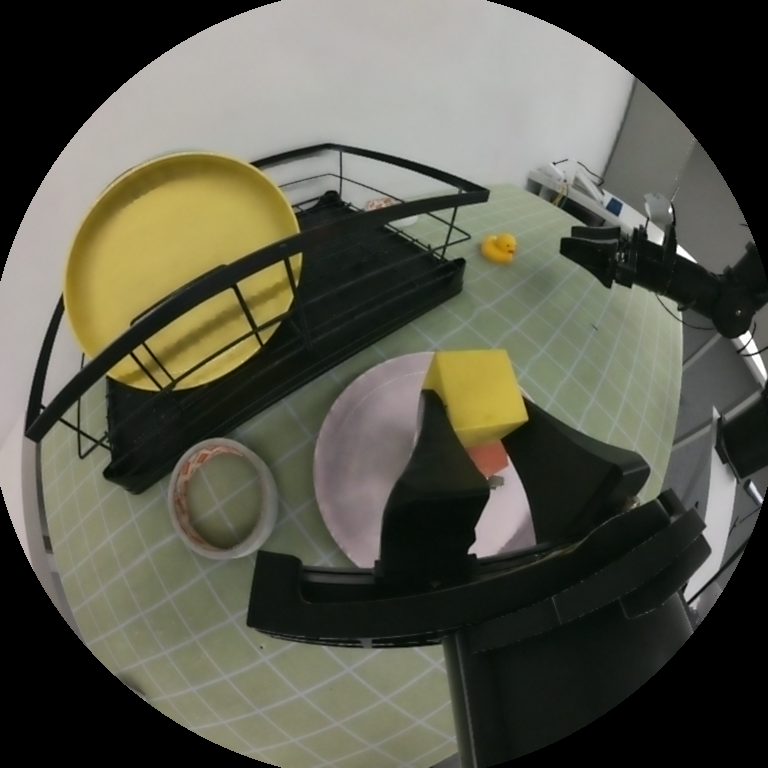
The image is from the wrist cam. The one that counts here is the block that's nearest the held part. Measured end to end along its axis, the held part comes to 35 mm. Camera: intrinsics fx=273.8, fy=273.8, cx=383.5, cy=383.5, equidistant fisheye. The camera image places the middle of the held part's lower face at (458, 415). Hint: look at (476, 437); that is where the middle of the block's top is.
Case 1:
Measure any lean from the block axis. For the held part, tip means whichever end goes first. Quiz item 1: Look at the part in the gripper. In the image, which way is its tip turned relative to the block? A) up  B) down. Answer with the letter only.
A
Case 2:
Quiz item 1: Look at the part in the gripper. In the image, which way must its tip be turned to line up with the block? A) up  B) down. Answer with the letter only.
B
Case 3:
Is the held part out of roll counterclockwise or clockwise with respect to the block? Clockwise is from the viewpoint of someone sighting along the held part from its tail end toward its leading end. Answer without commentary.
Counterclockwise
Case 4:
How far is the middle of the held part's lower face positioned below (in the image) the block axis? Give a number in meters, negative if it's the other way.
-0.0084
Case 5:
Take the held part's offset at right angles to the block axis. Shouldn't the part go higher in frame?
No
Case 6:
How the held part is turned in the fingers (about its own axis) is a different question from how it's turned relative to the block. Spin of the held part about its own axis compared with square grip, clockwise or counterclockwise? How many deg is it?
Counterclockwise, 5.8°
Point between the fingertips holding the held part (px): (467, 407)
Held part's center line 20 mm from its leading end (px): (471, 399)
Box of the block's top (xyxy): [441, 407, 510, 471]
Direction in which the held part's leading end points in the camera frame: [-0.05, 0.45, 0.89]
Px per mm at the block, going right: 1.7
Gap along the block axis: 0.0106 m
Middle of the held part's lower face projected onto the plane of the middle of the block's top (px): (452, 423)
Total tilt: 3.3°
